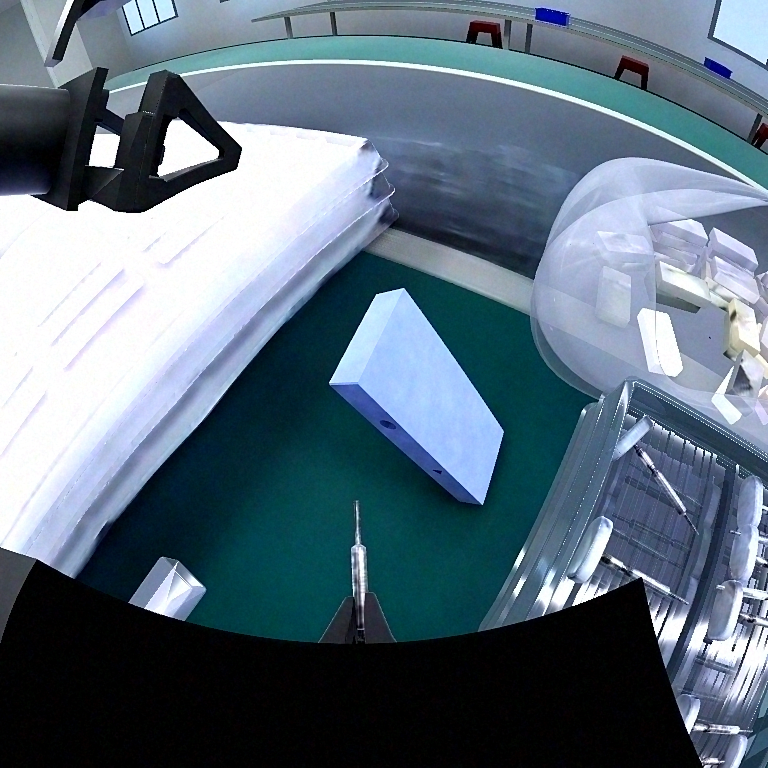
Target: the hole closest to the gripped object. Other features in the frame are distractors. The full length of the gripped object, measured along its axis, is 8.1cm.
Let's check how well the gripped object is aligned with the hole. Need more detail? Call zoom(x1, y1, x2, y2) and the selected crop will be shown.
zoom(260, 350, 490, 580)
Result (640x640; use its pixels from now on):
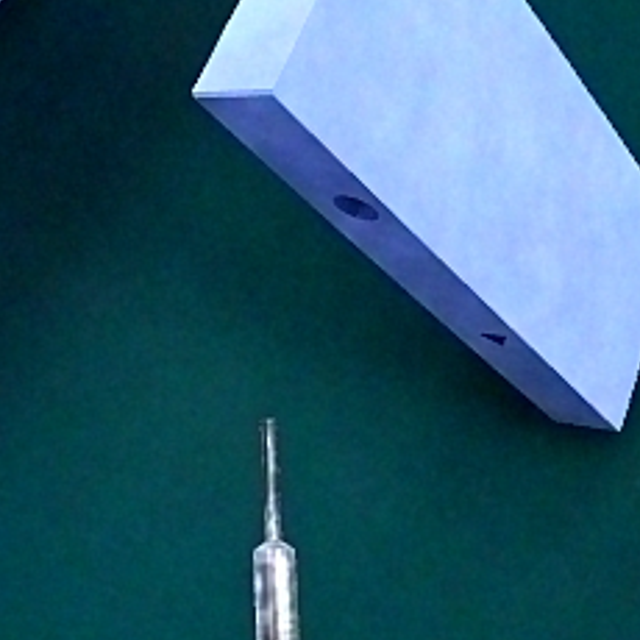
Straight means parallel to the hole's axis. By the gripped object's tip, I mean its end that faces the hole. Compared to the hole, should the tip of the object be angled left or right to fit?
Right.
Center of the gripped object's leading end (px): (268, 417)
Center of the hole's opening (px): (355, 208)
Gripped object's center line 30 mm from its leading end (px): (277, 627)
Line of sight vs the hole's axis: 69°
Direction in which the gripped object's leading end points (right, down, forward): [-0.06, -0.89, 0.46]
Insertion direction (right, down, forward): [0.36, -0.82, 0.45]
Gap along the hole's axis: 35 mm
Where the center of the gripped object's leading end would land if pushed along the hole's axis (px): (357, 209)
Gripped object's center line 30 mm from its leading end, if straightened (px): (185, 610)
